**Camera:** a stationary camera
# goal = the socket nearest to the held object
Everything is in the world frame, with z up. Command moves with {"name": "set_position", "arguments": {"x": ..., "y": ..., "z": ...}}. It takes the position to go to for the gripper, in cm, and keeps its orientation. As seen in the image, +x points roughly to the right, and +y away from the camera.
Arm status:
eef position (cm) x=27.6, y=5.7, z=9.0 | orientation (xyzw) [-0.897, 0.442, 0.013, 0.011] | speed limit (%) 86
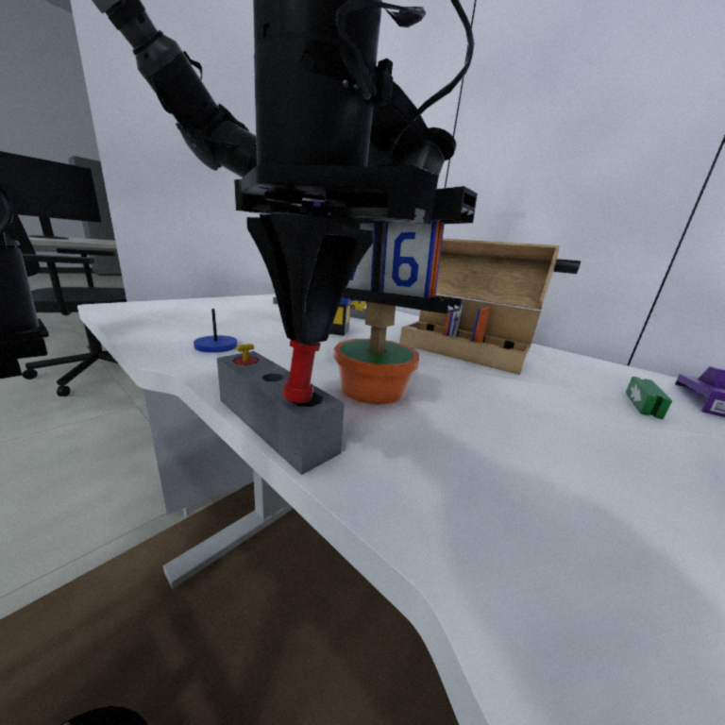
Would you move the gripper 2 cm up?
{"name": "set_position", "arguments": {"x": 27.6, "y": 5.7, "z": 11.0}}
